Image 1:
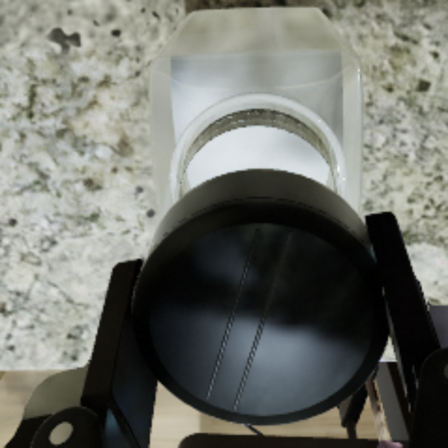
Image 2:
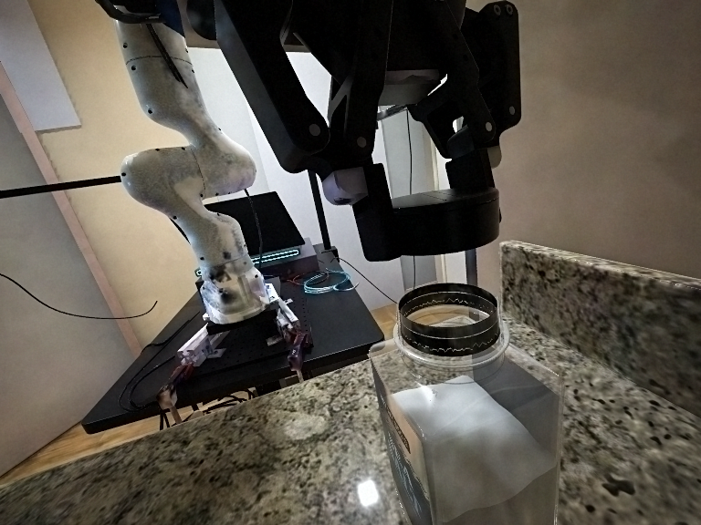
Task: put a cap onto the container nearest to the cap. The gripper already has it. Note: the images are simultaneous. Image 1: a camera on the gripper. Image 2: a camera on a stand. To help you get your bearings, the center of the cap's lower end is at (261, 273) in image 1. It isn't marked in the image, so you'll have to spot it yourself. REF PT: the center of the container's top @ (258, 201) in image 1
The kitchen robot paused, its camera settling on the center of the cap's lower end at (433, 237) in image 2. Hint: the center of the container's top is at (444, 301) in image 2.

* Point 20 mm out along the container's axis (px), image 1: (258, 234)
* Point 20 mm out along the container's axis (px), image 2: (441, 264)
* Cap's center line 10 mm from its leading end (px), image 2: (432, 217)
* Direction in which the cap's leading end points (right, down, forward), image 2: [0.17, 0.94, 0.29]
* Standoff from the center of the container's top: 33 mm
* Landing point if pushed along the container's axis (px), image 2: (439, 299)
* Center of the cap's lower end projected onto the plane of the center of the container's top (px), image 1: (260, 212)
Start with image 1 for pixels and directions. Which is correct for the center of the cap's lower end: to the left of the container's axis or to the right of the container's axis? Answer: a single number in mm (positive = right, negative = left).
1
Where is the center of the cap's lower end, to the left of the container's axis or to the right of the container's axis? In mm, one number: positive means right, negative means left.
1
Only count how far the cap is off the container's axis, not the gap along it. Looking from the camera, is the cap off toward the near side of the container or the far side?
Far side
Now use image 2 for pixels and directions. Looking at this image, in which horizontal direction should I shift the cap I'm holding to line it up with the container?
To the right.
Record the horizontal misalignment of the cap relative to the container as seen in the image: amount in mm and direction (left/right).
2 mm left
